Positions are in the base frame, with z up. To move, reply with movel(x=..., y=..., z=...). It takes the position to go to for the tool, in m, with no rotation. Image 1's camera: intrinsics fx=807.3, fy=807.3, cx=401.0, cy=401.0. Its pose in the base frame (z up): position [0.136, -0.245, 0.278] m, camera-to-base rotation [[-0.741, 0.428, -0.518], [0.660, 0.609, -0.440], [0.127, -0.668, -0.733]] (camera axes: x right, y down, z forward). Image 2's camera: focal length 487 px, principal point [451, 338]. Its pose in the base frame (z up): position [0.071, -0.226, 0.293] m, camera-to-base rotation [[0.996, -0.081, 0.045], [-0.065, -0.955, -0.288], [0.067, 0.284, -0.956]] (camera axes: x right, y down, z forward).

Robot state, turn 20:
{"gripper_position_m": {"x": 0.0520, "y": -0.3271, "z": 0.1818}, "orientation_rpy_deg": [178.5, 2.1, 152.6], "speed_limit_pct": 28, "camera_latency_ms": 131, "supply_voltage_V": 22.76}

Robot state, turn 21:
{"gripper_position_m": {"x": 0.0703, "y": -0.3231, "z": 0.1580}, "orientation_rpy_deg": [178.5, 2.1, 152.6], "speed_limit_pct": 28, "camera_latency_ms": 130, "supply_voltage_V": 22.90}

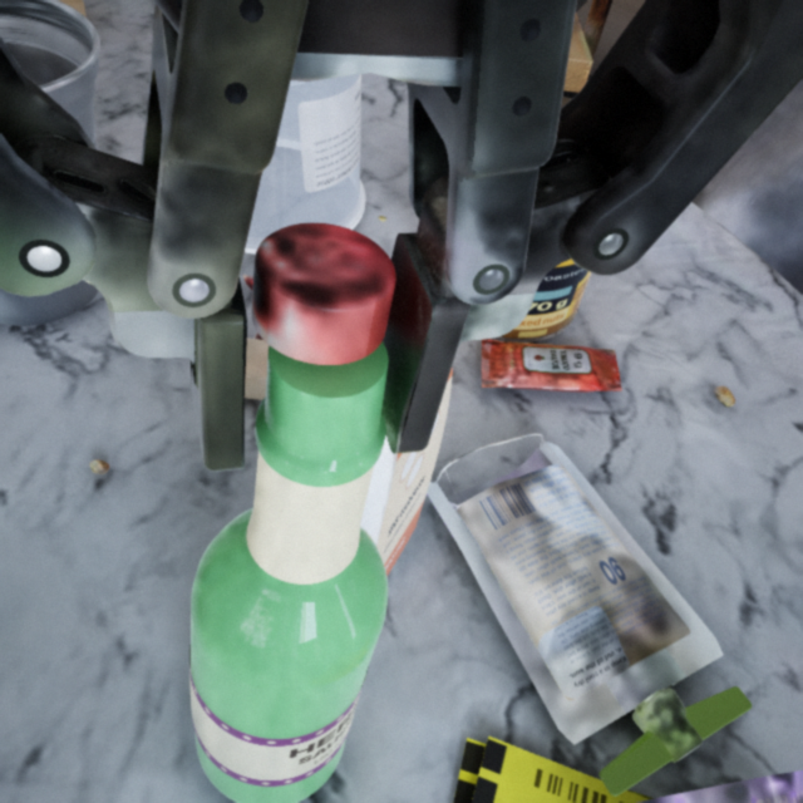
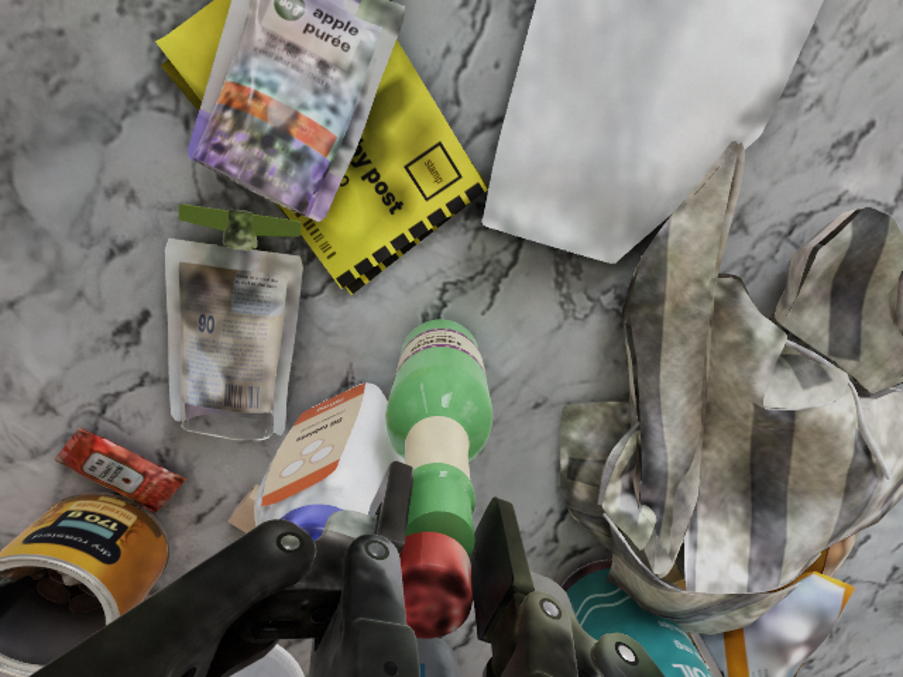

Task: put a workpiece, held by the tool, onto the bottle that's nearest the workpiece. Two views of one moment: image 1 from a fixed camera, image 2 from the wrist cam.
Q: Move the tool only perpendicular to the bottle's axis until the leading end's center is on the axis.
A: movel(x=0.0736, y=-0.3160, z=0.1580)

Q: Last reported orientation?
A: [178.5, 2.1, 152.6]

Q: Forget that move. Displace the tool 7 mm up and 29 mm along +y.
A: movel(x=0.0703, y=-0.2941, z=0.1650)
